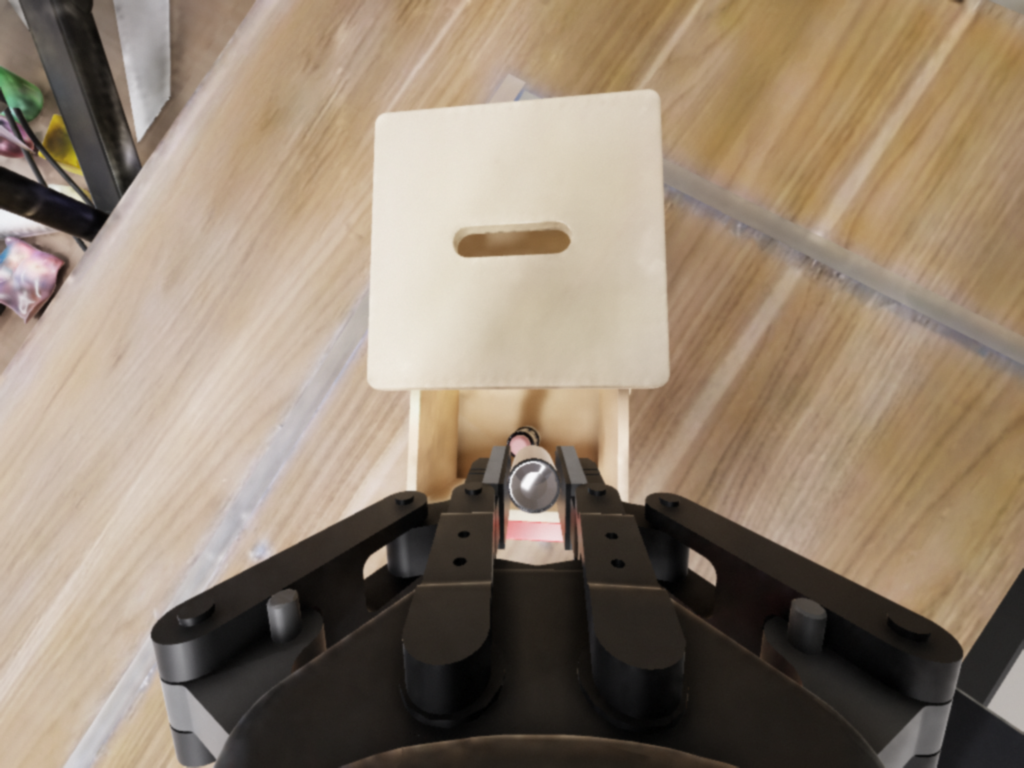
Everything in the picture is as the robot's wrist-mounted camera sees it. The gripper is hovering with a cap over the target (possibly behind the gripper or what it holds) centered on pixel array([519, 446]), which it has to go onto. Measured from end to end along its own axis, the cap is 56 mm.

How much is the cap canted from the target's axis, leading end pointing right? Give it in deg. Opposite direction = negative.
-4
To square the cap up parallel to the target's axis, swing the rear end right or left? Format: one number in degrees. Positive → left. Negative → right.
4
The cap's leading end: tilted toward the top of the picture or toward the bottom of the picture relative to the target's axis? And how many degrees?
0°
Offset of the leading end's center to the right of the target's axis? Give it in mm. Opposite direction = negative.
9.3
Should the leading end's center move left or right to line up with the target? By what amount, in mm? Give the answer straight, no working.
9.3 mm left
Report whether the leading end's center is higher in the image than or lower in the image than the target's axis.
Lower
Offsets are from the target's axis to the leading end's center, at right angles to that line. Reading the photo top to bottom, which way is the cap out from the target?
Toward the bottom
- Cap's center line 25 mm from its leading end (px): [533, 472]
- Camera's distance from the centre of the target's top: 22.3 cm
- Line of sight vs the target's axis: 7°
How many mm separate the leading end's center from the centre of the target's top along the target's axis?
Can't tell exactly when looking along the axis: roughly 27 to 50 mm. A look from the side would help.
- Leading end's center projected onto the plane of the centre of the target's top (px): [536, 458]
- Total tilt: 4°
